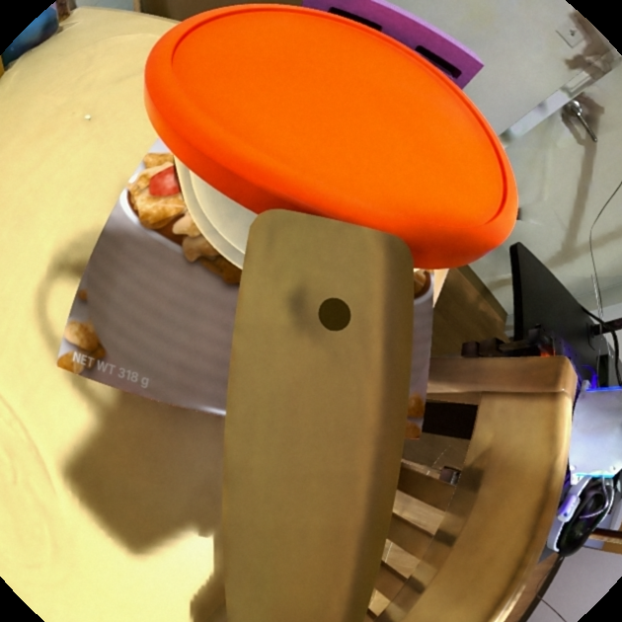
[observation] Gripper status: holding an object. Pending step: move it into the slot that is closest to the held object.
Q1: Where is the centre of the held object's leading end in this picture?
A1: [336, 228]
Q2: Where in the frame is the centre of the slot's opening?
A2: [354, 21]
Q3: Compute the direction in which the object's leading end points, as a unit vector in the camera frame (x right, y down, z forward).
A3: [0.09, -0.97, 0.25]
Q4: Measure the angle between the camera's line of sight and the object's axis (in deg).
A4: 57.4
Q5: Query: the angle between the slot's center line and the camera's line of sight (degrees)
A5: 13.0
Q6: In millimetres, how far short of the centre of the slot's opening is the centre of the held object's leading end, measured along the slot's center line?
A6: Unclear from nearly end-on: roughly 158 to 179 mm. A look from the side would help.
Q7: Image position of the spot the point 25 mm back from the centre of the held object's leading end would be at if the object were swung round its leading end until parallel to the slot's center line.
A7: [308, 360]
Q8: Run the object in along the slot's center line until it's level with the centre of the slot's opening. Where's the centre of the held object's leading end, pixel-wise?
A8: [376, 24]
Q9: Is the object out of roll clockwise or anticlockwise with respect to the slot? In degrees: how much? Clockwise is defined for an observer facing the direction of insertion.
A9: 3.6° anticlockwise
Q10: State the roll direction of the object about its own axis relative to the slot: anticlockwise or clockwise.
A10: Anticlockwise
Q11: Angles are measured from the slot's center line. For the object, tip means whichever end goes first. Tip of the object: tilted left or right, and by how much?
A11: Left by 6.9°
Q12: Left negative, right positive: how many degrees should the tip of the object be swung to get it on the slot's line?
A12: 6.9°
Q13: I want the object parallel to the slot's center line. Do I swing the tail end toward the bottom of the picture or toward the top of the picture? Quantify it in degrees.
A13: 2.3° up
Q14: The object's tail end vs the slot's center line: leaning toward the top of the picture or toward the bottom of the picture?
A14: Down
